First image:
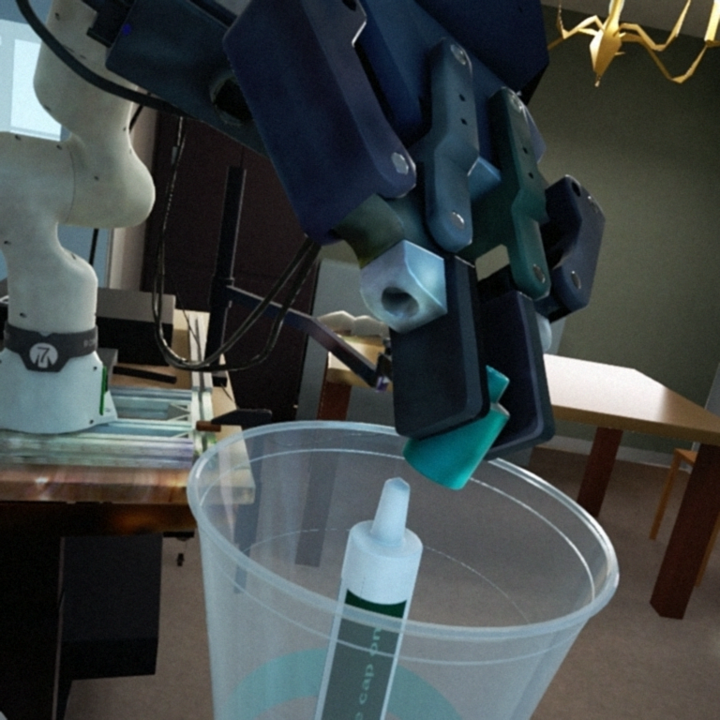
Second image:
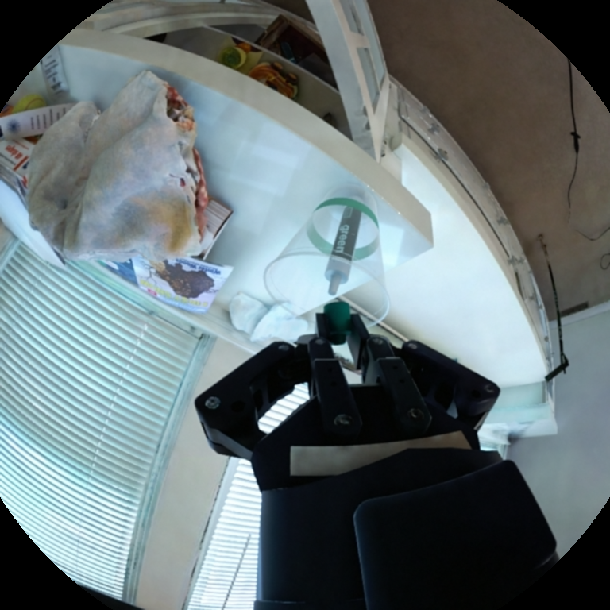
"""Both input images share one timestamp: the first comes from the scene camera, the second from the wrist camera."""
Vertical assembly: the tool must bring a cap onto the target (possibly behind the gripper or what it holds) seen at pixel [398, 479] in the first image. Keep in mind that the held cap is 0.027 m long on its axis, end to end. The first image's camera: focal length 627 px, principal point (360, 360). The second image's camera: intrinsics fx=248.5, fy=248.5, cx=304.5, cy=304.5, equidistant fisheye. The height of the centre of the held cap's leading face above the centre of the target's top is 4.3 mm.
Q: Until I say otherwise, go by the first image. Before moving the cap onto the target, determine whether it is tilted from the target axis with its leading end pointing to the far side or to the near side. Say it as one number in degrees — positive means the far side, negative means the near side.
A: -5

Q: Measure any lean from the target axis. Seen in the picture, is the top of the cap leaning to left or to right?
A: right

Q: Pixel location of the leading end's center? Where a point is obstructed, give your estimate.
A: (431, 469)

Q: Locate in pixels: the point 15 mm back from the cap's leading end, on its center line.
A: (463, 415)

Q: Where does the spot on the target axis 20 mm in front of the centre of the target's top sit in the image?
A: (415, 399)

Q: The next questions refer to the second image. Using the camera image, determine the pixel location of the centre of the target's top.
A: (331, 295)

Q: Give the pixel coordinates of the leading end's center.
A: (336, 305)

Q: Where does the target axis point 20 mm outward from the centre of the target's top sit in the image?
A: (324, 320)

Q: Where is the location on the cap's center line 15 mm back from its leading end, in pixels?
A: (337, 326)

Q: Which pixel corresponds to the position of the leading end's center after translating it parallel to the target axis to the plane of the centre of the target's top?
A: (337, 300)

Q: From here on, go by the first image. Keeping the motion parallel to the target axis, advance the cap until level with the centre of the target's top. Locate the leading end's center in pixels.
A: (427, 486)
